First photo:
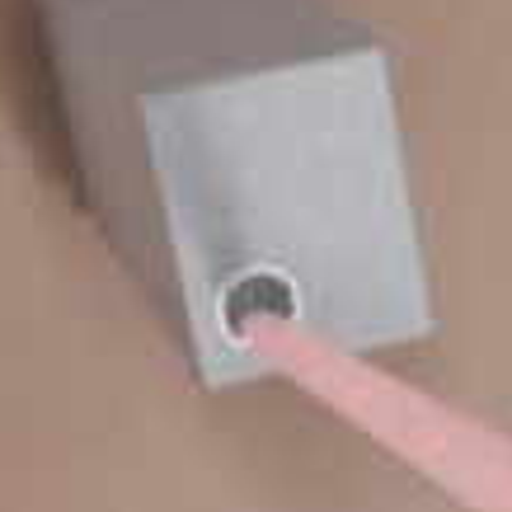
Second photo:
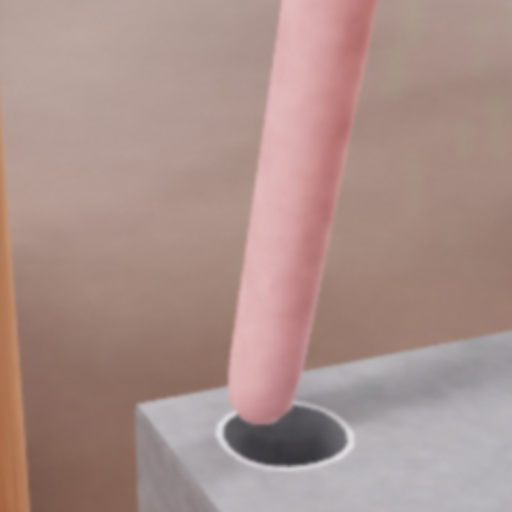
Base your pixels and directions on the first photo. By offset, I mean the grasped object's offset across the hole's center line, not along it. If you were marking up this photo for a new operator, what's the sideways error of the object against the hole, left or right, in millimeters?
Left, 1 mm
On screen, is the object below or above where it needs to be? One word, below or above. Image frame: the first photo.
below
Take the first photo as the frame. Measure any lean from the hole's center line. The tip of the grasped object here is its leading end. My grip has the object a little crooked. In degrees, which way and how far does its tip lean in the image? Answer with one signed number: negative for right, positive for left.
5°
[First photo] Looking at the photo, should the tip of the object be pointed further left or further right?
It should be pointed further right.
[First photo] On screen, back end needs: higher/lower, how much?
Lower, 7°
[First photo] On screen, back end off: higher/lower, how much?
Higher, 7°
